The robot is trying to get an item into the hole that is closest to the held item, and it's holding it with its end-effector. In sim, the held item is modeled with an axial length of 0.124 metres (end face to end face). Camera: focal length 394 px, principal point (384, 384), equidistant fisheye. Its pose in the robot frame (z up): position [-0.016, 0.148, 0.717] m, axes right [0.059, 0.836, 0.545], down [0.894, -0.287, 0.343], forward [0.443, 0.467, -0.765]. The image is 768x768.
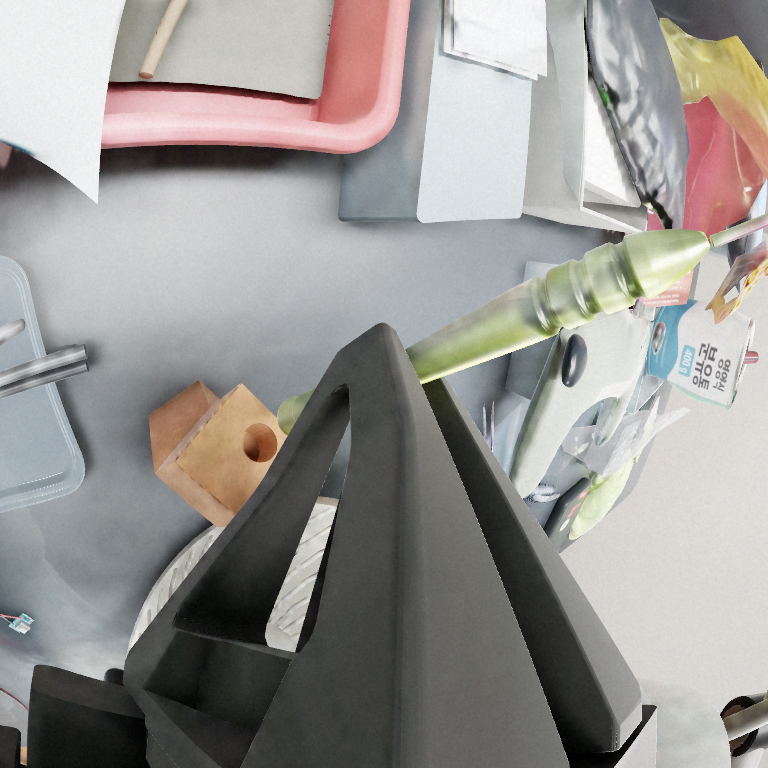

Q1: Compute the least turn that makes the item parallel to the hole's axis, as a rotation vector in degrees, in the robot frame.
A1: [1, 0, 1]
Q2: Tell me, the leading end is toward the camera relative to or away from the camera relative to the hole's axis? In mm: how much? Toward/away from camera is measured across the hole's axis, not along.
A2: away, 4.0 mm
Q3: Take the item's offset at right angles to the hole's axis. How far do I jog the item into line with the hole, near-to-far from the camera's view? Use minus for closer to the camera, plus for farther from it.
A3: -4.0 mm
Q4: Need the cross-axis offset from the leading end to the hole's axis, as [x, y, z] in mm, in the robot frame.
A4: [1.5, -3.6, 2.5]
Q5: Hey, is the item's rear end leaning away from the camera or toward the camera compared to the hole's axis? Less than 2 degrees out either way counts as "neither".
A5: neither
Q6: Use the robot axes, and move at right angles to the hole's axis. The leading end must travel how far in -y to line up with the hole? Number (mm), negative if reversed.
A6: 3.6
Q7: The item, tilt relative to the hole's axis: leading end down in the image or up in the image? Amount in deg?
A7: up, 0.4 degrees
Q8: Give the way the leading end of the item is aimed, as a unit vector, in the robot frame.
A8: [0.52, -0.35, -0.78]
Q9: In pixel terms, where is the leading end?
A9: (291, 419)
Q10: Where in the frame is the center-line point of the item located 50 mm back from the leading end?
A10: (438, 354)
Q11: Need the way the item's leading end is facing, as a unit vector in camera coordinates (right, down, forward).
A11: [-0.69, 0.29, 0.66]
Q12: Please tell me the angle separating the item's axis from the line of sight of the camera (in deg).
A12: 34.1 degrees
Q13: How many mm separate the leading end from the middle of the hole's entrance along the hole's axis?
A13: 15.0 mm
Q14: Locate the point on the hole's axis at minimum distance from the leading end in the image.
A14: (283, 432)
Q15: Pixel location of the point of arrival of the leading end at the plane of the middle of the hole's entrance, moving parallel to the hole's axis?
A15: (267, 430)
